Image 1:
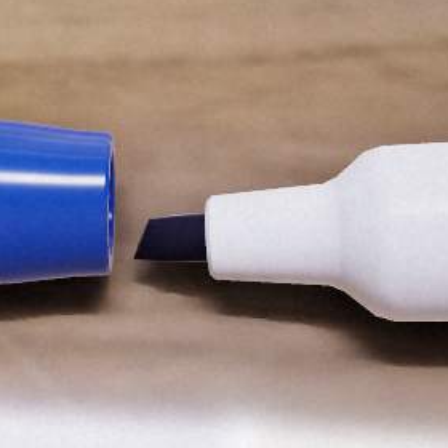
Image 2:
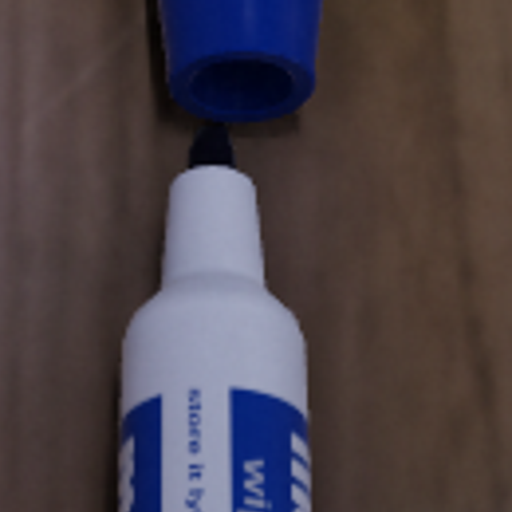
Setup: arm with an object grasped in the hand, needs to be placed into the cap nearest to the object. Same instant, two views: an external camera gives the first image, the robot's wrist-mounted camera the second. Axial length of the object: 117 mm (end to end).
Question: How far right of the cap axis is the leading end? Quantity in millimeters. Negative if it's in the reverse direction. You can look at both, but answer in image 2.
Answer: -3.7
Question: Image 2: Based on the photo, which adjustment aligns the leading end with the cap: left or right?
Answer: right
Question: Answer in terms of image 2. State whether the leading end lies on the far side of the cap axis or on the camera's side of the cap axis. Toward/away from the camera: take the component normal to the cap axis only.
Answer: far side
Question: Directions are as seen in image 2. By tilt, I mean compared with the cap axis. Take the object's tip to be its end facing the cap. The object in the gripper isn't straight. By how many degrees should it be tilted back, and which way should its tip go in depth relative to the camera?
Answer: 7.5°, tip toward the camera
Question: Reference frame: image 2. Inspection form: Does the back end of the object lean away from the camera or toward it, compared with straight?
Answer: The back end leans 7.5° toward the camera.
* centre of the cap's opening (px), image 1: (111, 202)
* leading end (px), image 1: (131, 247)
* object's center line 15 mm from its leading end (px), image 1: (269, 243)
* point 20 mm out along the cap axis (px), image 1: (297, 206)
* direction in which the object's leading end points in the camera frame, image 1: [-0.98, 0.06, 0.18]
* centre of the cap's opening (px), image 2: (241, 88)
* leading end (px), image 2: (206, 122)
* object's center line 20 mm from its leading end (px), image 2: (207, 288)
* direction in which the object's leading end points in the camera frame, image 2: [-0.01, -0.92, 0.38]
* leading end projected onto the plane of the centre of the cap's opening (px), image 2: (206, 104)
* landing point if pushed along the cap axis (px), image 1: (111, 246)
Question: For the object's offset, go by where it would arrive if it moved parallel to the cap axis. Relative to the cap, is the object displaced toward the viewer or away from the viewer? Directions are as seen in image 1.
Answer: Away from the viewer
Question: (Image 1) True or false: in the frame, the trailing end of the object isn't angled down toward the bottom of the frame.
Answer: True
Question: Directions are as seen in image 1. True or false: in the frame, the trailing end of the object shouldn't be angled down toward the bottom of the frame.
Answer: False
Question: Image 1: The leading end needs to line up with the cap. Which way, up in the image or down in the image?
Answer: up
